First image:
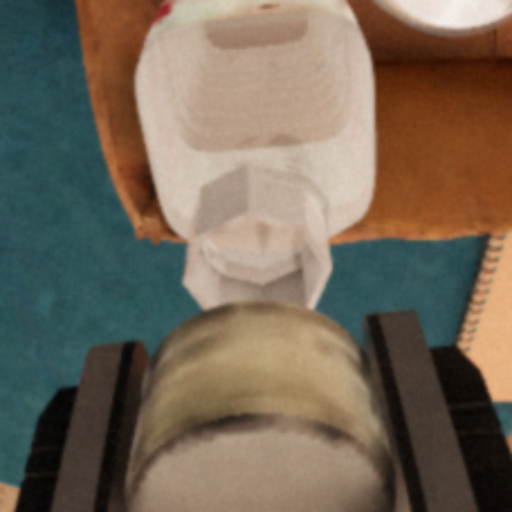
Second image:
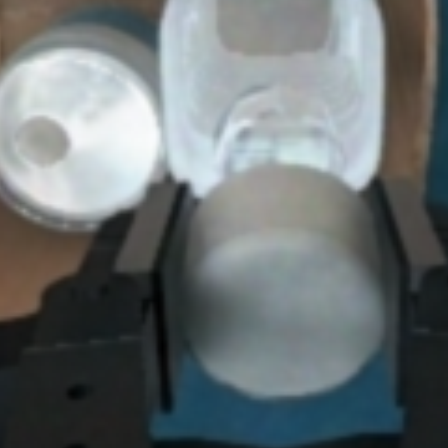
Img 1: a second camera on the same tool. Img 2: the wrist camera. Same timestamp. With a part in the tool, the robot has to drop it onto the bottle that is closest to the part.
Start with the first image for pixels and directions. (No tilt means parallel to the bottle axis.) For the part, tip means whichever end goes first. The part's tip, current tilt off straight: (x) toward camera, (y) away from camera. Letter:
y
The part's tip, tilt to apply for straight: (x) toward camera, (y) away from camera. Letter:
x
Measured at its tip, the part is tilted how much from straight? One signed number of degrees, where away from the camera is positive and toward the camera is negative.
+10°
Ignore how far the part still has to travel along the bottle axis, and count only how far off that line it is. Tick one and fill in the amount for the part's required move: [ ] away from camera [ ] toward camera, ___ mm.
Away from camera, 2 mm
